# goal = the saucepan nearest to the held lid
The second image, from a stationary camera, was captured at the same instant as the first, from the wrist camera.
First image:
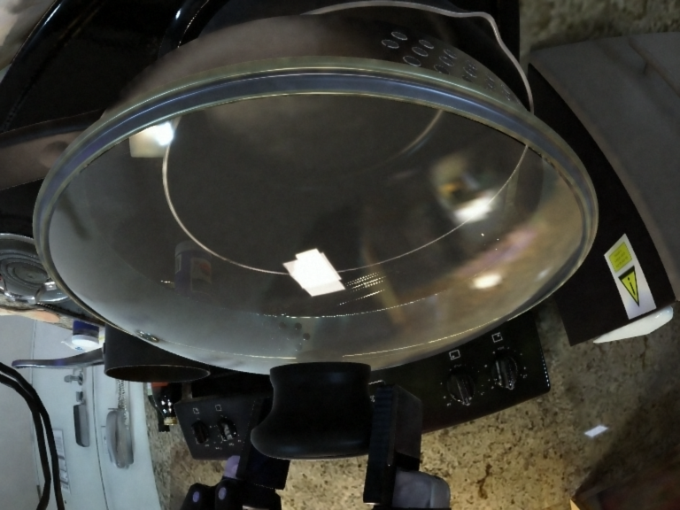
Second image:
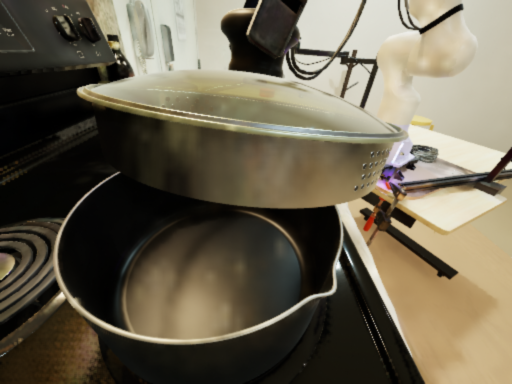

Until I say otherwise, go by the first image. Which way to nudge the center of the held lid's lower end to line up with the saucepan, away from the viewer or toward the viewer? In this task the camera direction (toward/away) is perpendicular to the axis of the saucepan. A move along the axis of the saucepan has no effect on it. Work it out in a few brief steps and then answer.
The first image: leading end at [315, 248], saucepan at [364, 188]
The second image: leading end at [247, 145], saucepan at [215, 199]
Let g be the gap along the axis, d the offset away from the first image's camera, and s the offset to the right in the first image
s ≈ -29.9 mm
In the first image it looks 17.9 mm out along the axis: 0.8 g + 0.6 d + 0.06 s = 17.9
In the second image it looks 28.9 mm across the axis (right is positive): -0.92 d - 0.4 s = 28.9
Solving: g = 38.4 mm, d = -18.4 mm
Answer: Away

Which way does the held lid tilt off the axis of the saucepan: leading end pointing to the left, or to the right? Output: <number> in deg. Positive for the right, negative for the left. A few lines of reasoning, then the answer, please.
Leading end at [315, 248]
50 mm back along its center line: [319, 365]
If it were straight, that would be at [340, 363]
The difference has a component of 19.6 px to the left
At about 2.63 px/mm, that's 19.6 / 2.63 = 7.5 mm
Its rear end leans asin(7.5 / 50) = 9° that way, so its leading end points to the right
Answer: 9

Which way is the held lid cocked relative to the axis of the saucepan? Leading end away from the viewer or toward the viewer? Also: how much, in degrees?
2° away

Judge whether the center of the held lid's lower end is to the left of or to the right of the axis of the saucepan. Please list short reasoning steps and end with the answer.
Leading end at [315, 248], saucepan at [364, 188]
Gap along the axis ≈ 38.5 mm
Pushed straight in, it lands at [302, 181]
Its miss has a component of 57.8 px to the left
Scale that way ≈ 1.94 px/mm
Offset = 57.8 / 1.94 = 29.8 mm
Answer: Left
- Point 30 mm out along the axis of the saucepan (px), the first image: [379, 235]
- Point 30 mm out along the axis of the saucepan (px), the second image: [213, 167]
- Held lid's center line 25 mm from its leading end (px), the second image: [251, 114]
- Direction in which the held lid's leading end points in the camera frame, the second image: [-0.13, 0.89, 0.44]
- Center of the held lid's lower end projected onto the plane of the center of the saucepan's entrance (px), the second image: [245, 184]

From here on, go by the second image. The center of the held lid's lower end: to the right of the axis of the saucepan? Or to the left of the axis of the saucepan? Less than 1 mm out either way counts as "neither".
Right

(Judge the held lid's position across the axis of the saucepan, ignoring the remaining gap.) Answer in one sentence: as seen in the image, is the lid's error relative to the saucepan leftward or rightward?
Its error is rightward.
